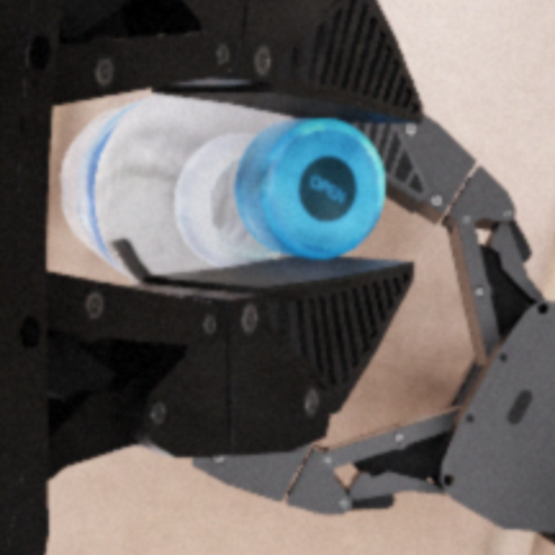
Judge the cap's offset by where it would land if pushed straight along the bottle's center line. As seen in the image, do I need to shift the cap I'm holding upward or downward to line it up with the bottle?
downward
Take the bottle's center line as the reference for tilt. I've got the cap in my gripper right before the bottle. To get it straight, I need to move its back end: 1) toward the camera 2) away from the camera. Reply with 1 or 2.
1
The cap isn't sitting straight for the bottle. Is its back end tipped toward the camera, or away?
Away
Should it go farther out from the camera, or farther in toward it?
Farther in toward the camera, 7.4 mm.
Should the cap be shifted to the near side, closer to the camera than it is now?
Yes
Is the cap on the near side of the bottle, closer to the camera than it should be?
No
